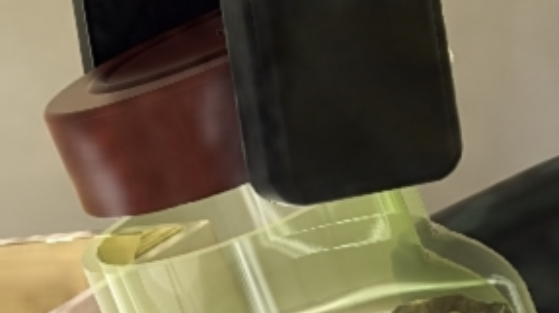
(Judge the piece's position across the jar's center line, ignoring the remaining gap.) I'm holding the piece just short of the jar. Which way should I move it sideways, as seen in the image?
Left.

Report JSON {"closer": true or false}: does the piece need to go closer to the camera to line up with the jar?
{"closer": true}

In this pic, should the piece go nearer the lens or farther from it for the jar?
Nearer
